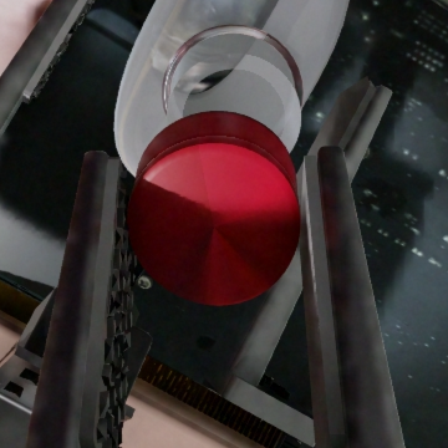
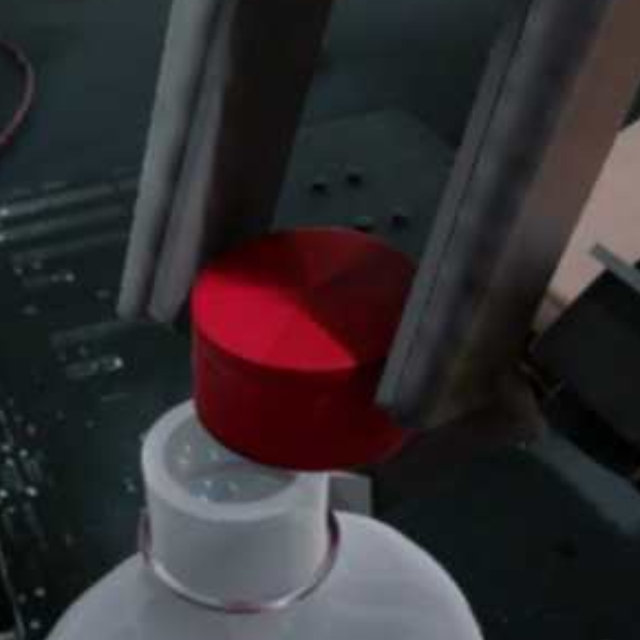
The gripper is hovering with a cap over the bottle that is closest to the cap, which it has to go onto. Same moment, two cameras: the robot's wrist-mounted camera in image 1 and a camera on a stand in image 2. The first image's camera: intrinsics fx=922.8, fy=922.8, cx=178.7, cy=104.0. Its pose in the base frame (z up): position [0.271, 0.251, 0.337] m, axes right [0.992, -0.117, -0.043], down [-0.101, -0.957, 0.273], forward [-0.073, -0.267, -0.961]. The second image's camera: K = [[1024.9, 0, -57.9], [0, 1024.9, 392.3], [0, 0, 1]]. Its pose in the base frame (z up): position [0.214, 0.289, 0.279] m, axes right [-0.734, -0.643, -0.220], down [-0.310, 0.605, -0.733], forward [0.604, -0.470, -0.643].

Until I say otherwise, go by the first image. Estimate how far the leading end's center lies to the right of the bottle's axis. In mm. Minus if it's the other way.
-3.4

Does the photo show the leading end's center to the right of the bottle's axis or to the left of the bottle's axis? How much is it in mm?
3.4 mm left

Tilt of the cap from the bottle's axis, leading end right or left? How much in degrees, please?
1 deg right

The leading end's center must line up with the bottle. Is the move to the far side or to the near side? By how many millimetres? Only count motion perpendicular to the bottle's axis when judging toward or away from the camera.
12.6 mm to the near side

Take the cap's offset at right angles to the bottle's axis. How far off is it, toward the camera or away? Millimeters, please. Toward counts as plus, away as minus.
-12.6 mm
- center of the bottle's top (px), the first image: (233, 118)
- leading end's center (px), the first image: (216, 189)
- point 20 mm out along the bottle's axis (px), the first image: (235, 153)
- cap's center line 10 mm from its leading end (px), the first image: (215, 209)
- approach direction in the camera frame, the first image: [0.04, -0.27, 0.96]
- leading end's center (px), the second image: (305, 391)
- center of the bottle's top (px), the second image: (232, 452)
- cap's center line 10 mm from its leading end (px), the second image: (307, 337)
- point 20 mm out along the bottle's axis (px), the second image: (226, 342)
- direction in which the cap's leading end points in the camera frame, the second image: [0.21, 0.73, 0.66]
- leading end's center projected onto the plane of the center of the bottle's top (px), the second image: (305, 408)
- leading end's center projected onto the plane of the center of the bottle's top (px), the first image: (216, 182)
